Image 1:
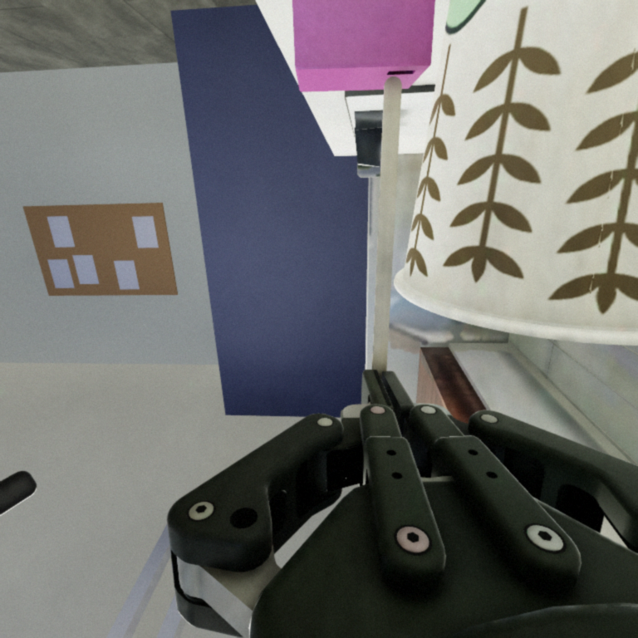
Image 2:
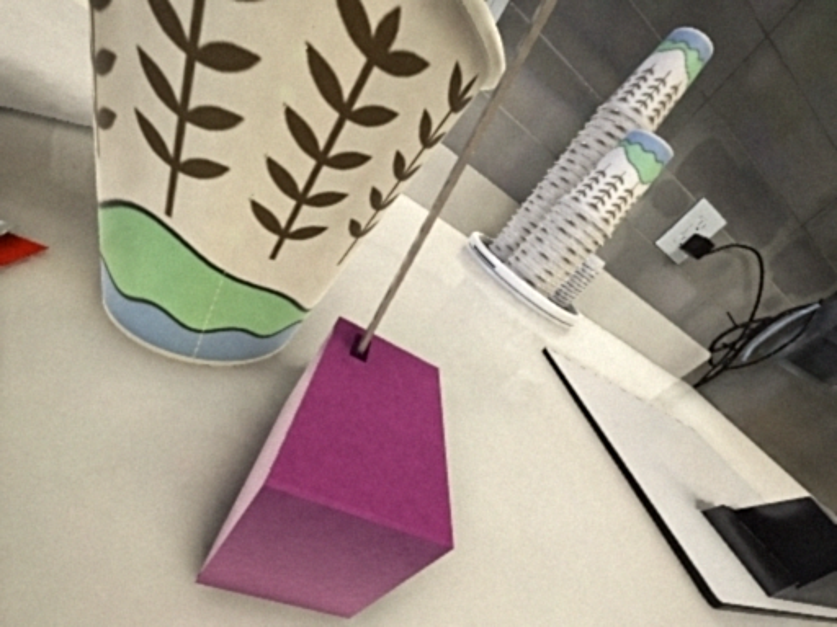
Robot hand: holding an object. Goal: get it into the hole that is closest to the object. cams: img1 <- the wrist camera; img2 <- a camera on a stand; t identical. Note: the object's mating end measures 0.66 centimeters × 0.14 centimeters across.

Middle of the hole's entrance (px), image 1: [401, 72]
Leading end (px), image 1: [393, 76]
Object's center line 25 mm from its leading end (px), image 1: [389, 148]
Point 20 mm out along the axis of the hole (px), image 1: [398, 131]
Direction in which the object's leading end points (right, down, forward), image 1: [0.01, -0.97, -0.25]
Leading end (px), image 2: [360, 349]
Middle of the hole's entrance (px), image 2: [360, 347]
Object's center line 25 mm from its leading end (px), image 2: [403, 269]
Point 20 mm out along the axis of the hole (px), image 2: [400, 290]
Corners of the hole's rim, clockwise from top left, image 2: [356, 332], [371, 340], [365, 363], [348, 354]
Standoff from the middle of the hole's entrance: 0.13 cm
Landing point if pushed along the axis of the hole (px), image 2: [357, 353]
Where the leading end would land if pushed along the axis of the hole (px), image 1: [393, 72]
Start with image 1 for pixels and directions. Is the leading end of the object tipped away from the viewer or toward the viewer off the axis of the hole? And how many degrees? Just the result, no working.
6° away
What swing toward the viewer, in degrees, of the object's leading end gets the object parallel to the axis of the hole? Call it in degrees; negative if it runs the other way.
+6
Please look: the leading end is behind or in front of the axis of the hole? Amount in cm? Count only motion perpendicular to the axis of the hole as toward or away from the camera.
0.09 cm in front
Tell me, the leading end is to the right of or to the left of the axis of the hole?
Left
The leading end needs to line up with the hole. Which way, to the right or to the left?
Right
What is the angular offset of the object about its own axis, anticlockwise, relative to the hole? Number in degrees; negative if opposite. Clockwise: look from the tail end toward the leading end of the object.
-2
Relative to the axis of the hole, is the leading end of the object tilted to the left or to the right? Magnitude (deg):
1° right
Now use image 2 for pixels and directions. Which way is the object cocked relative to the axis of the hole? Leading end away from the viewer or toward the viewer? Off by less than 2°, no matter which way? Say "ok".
Away
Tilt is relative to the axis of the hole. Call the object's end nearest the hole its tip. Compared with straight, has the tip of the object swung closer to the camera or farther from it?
farther
